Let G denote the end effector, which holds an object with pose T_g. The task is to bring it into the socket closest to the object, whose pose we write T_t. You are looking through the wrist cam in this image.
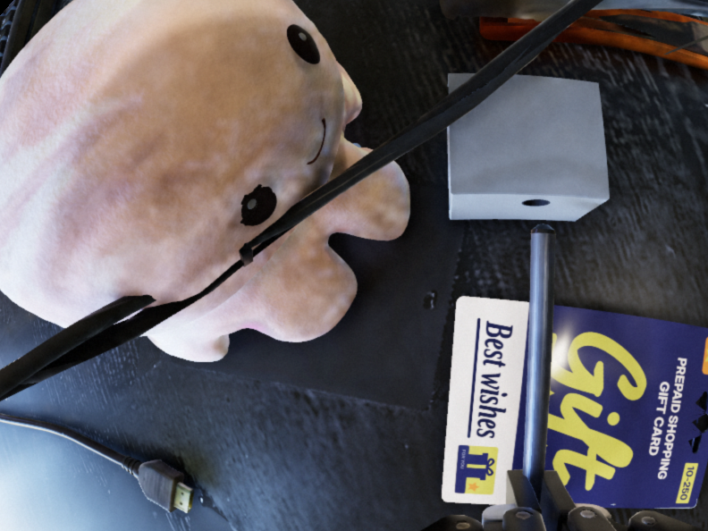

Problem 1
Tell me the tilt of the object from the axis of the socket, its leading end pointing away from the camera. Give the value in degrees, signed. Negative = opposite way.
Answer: -4
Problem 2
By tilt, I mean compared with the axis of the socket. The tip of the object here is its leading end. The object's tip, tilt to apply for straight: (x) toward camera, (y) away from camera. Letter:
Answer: y
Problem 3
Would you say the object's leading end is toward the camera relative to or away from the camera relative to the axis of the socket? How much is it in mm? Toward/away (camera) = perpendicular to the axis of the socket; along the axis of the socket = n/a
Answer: 8 mm toward
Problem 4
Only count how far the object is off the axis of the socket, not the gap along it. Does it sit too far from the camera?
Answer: No.
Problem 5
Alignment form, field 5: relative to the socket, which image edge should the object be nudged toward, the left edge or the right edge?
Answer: Left edge
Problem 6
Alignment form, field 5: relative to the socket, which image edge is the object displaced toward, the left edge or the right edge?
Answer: Right edge
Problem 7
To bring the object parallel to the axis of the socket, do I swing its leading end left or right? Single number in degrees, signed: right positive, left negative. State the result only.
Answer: -3
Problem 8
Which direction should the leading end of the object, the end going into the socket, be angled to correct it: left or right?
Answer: left
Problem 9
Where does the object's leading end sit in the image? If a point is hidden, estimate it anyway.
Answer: (543, 223)
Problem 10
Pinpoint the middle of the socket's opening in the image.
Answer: (535, 202)
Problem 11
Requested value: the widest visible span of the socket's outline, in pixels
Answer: 25
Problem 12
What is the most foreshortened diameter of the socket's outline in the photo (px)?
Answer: 6
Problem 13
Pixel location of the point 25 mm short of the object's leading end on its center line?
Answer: (542, 295)
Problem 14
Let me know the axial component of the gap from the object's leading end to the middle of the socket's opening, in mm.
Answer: 10
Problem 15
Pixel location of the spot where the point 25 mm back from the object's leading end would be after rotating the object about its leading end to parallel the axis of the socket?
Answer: (545, 295)
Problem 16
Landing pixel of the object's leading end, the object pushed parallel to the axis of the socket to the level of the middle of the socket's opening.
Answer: (542, 197)
